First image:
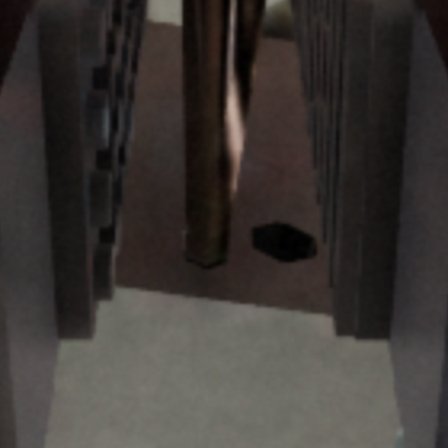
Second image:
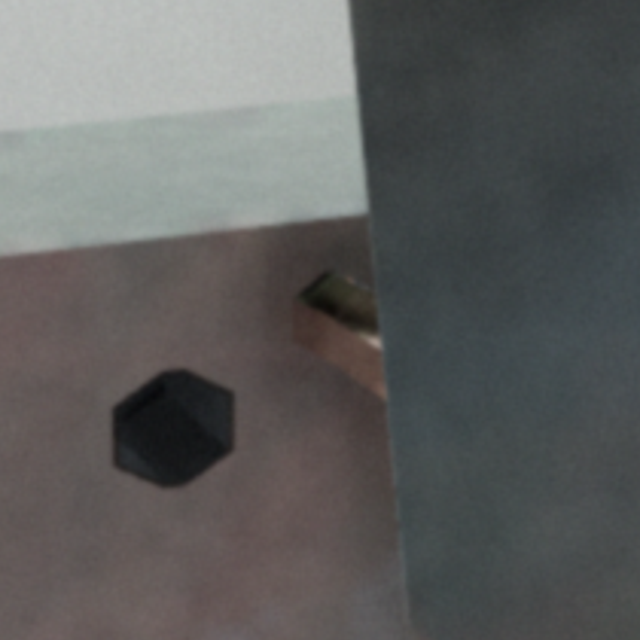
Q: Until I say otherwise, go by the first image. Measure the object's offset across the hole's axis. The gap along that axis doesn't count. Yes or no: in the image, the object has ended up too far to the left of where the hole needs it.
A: Yes

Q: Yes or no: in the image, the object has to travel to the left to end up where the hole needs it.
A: No

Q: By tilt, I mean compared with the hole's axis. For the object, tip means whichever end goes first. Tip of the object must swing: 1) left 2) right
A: 1

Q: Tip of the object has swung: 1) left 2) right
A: 2

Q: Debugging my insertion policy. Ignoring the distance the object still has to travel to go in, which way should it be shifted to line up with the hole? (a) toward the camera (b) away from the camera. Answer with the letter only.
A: b
